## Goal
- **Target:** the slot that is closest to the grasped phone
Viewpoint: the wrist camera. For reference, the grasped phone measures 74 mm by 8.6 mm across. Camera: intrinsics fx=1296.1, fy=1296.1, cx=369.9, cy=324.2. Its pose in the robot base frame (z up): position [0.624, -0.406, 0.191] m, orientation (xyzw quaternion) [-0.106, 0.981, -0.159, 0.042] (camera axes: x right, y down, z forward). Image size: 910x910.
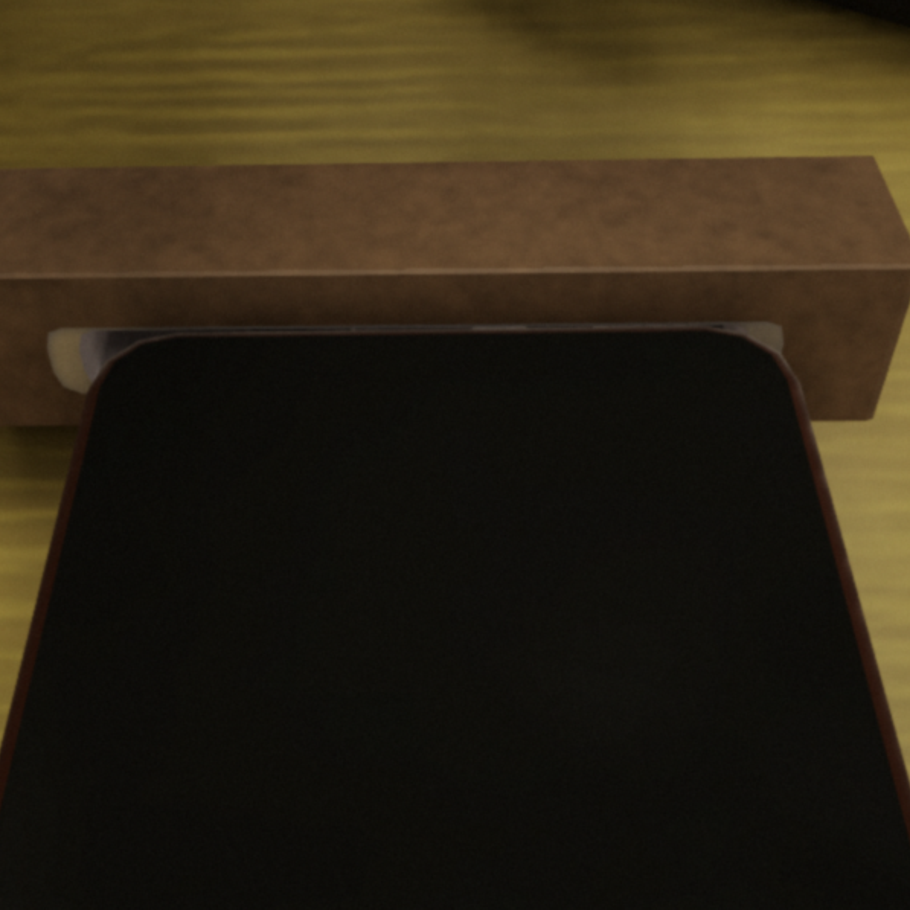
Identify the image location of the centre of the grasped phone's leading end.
(438, 347)

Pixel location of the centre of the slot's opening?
(411, 359)

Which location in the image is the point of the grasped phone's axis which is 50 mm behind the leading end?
(443, 788)

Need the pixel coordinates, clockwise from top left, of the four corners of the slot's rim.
(74, 331), (754, 324), (741, 386), (89, 391)

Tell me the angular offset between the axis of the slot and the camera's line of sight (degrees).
44°

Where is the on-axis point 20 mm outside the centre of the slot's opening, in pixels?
(410, 495)

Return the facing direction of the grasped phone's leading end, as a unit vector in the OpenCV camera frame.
[0.03, -0.71, 0.70]

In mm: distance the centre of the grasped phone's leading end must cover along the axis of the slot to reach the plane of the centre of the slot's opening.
2 mm

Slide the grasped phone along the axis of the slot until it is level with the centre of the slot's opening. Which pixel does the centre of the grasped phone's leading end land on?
(438, 333)

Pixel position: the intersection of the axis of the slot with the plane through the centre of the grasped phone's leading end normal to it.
(410, 373)

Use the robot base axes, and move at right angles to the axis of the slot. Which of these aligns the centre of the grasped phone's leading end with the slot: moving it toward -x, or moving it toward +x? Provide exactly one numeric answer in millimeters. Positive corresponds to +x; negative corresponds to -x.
3

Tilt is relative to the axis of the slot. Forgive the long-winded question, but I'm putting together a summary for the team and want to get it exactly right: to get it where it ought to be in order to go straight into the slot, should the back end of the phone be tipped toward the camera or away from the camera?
Toward

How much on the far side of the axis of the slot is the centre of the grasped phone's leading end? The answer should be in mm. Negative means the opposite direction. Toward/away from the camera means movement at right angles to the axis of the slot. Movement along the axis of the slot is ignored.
-4

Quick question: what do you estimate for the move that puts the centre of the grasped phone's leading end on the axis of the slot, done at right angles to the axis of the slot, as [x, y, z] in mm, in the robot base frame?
[2.6, 2.5, -3.3]

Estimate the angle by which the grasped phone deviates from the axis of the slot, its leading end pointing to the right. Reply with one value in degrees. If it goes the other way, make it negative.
0

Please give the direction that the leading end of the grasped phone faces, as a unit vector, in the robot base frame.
[0.19, -0.88, -0.44]
